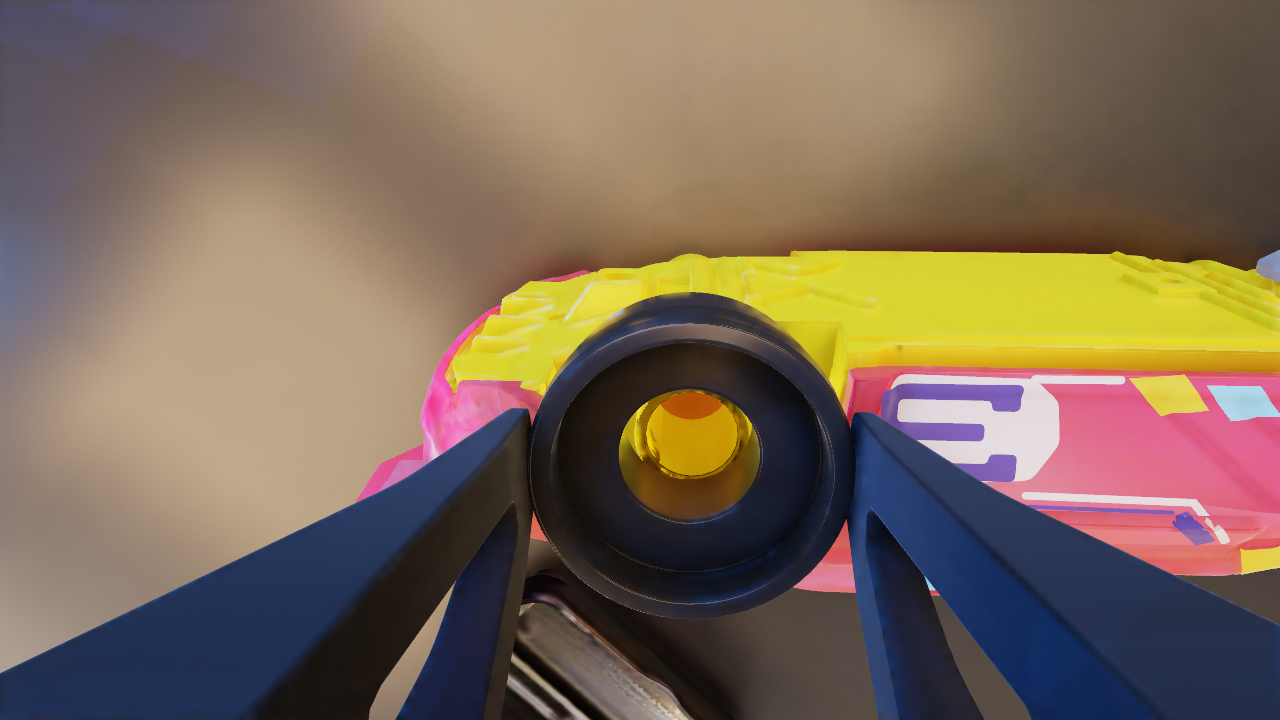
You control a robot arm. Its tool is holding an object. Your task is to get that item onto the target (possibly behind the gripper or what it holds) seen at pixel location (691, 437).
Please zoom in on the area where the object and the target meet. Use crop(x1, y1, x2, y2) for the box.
crop(480, 250, 860, 630)
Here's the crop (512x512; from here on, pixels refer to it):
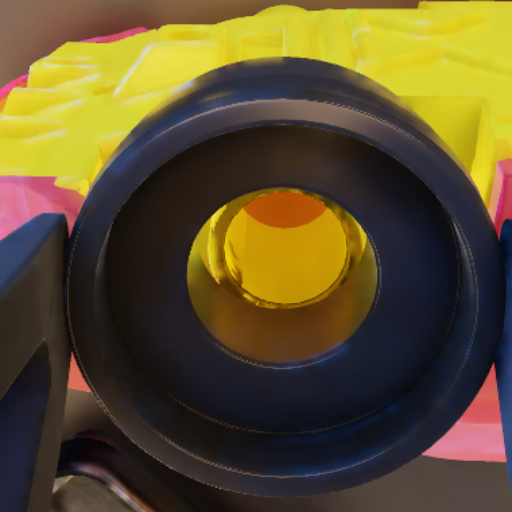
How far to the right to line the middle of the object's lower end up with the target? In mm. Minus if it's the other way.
1
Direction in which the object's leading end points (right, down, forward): [0.05, -0.29, 0.95]
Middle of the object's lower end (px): [280, 229]
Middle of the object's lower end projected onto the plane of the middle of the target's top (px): [280, 218]
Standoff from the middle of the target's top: 4 mm
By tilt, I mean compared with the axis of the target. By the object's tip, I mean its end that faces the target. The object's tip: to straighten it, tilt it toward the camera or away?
Toward, by 2°.
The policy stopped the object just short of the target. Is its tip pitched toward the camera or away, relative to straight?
Its tip is pitched away from the camera.
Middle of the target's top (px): [285, 252]
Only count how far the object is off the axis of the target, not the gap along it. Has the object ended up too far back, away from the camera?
No
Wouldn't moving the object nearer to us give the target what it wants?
No
